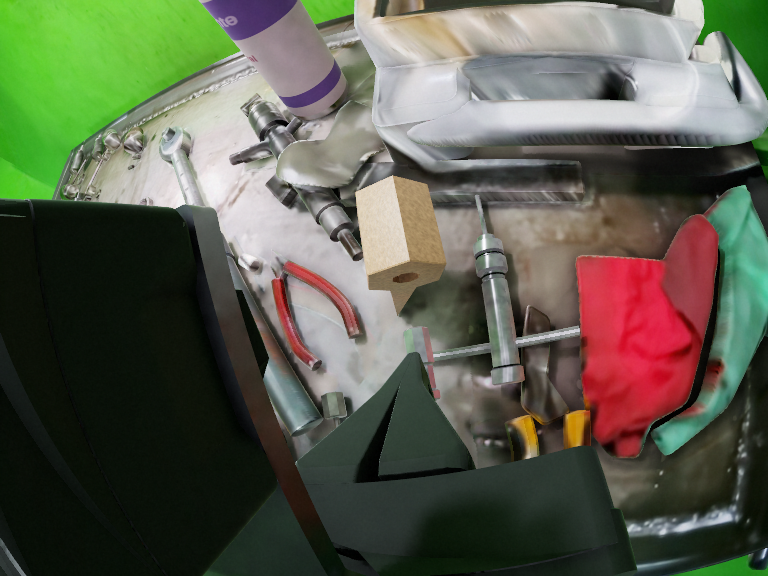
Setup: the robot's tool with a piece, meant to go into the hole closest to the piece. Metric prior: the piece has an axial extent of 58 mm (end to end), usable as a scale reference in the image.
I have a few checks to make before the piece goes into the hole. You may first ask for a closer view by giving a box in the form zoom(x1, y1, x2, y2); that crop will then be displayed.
zoom(350, 250, 470, 370)
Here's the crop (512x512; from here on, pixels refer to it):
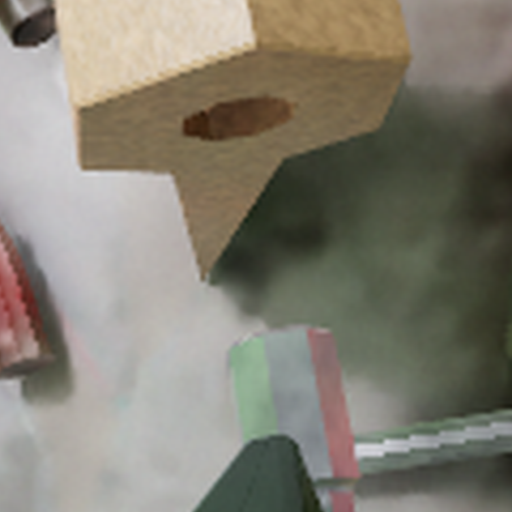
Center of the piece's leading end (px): [278, 340]
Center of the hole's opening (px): [238, 119]
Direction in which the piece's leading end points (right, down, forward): [-0.14, -0.91, 0.38]
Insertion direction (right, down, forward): [-0.15, -0.94, 0.31]
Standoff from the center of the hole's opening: 24.5 mm
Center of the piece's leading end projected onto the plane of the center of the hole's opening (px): [239, 130]
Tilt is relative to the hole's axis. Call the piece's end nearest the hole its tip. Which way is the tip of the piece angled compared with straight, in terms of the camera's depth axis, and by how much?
Away from the camera, 4°
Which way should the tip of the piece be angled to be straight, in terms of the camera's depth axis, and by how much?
Toward the camera, 4°
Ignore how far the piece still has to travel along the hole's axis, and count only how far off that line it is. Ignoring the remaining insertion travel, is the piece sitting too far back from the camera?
Yes.
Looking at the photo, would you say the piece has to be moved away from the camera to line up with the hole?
No
